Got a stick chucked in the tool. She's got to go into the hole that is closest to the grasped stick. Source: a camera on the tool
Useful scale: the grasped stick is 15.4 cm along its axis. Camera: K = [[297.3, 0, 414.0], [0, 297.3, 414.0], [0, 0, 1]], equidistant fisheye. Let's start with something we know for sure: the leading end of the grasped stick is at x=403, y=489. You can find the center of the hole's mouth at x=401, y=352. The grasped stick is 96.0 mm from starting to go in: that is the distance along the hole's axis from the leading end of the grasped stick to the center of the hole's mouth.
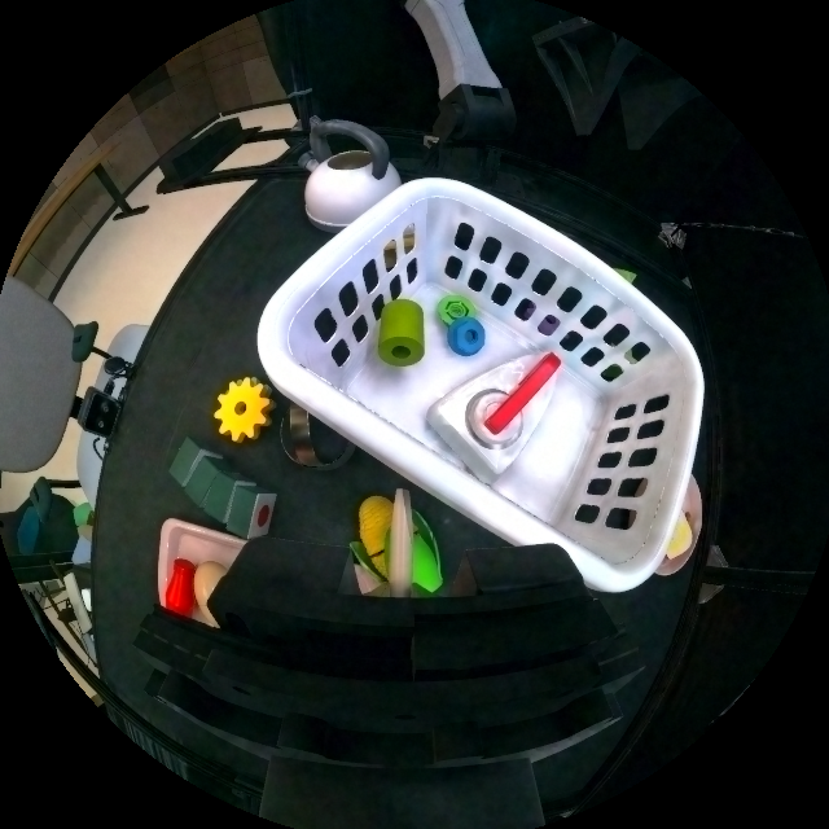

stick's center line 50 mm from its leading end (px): x=400, y=581
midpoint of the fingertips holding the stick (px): x=399, y=588
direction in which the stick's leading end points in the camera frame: [0.02, -0.95, 0.31]
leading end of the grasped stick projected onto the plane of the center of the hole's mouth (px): x=405, y=350
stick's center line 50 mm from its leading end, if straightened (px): x=402, y=583
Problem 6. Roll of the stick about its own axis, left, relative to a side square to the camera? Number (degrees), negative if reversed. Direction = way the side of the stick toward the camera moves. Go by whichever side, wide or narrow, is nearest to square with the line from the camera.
17.7
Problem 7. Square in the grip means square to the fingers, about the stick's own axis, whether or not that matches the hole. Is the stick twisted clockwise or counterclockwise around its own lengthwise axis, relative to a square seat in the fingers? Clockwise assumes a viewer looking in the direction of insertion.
counterclockwise
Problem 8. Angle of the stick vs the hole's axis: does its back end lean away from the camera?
yes
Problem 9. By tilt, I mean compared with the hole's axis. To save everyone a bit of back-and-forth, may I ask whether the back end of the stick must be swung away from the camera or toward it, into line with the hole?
Toward
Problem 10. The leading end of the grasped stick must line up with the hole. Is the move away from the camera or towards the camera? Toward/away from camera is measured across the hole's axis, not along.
away
